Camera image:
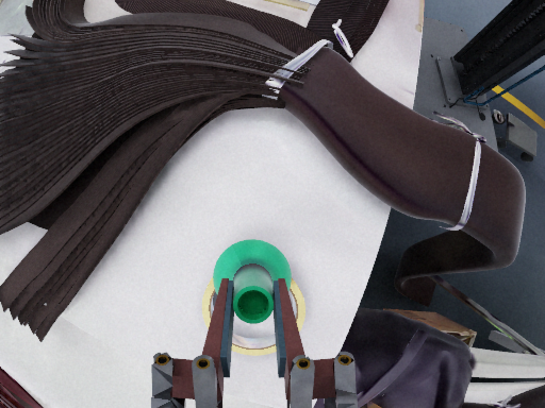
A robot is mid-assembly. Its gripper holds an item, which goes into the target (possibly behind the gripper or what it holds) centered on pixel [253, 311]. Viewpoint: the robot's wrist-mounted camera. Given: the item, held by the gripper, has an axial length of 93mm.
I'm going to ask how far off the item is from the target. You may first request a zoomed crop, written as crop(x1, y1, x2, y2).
crop(120, 140, 340, 360)
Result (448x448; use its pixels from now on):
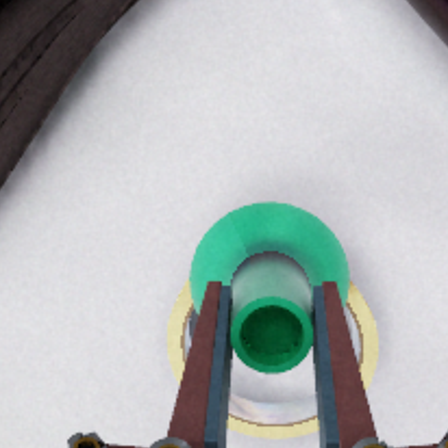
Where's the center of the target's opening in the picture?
[272, 347]
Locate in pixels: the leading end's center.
[269, 280]
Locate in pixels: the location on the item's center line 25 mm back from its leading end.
[270, 292]
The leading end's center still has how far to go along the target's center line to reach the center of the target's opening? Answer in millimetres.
Can't tell exactly at this size: about 0 to 16 mm. A closer look would settle it.
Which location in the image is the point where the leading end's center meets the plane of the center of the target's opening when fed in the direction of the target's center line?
[270, 278]
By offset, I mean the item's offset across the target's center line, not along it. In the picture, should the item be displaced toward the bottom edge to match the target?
Yes
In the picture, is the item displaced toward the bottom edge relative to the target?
No
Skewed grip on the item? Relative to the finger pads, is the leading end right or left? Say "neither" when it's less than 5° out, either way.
neither
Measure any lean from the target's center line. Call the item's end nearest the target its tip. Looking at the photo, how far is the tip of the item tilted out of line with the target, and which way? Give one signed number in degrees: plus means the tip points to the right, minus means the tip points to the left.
-4°
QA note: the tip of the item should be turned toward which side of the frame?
Right
